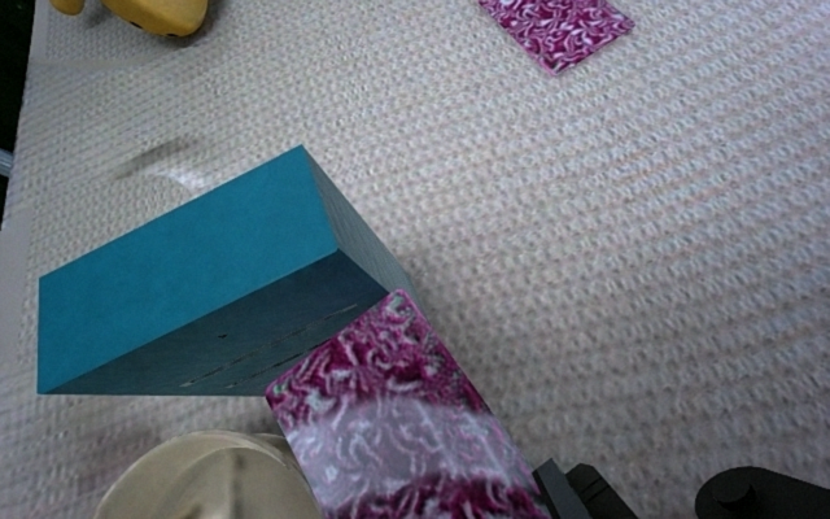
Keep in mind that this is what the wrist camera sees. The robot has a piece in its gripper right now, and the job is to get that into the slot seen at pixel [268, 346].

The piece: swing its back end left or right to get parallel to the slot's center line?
left

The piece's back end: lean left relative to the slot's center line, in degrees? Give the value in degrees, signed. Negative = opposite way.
-12.2

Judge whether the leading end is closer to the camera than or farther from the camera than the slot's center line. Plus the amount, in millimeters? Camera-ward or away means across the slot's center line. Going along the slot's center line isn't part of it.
6 mm closer

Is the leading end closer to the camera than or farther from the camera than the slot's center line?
closer

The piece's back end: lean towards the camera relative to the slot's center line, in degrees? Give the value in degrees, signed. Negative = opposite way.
3.6

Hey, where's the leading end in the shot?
(331, 337)

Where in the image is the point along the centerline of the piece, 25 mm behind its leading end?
(371, 404)

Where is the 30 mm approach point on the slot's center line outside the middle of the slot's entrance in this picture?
(290, 438)

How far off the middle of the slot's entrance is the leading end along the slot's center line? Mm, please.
6 mm

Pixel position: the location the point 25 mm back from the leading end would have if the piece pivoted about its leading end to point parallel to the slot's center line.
(355, 413)

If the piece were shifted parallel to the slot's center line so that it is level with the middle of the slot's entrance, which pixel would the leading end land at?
(327, 322)
